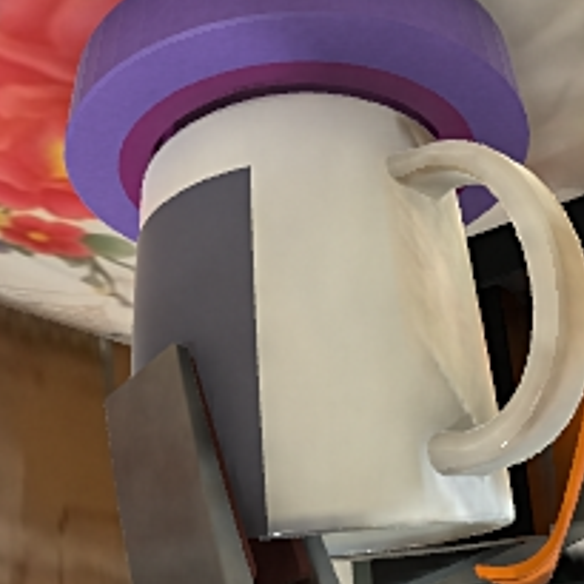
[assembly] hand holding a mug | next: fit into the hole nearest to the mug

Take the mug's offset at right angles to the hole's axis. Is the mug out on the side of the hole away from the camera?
No
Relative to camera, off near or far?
Near
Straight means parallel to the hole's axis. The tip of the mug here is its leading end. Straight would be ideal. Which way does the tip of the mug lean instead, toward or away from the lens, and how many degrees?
Away from the lens, 2.2°
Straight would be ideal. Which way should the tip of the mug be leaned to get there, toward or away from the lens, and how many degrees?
Toward the lens, 2.2°
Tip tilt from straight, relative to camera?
2.2° away from the camera.
